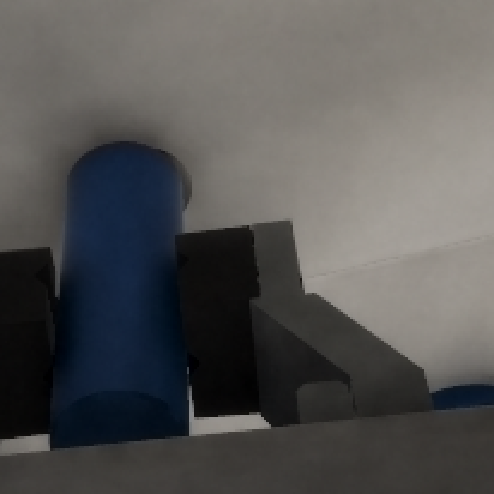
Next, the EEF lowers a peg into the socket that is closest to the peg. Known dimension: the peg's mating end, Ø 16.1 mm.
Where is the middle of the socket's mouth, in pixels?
[133, 196]

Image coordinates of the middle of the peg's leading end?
[124, 187]

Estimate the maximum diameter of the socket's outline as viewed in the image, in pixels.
118

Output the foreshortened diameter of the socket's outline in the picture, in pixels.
91

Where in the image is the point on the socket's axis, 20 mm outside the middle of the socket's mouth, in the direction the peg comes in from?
[165, 288]

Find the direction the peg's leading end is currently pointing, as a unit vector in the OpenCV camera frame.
[0.01, -0.58, 0.82]

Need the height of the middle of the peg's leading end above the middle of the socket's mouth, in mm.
3.5

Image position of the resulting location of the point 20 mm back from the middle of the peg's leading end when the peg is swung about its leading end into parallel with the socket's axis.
[156, 281]

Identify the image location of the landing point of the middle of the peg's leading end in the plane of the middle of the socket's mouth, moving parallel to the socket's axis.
[119, 172]

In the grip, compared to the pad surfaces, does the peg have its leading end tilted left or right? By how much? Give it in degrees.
2° right

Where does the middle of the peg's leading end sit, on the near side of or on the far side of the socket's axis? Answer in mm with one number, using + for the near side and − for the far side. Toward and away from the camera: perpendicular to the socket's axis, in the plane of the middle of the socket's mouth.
5.0

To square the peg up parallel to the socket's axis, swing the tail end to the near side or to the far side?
far side

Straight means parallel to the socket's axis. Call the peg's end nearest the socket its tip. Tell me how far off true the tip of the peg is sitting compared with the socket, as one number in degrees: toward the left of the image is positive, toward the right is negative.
-11°
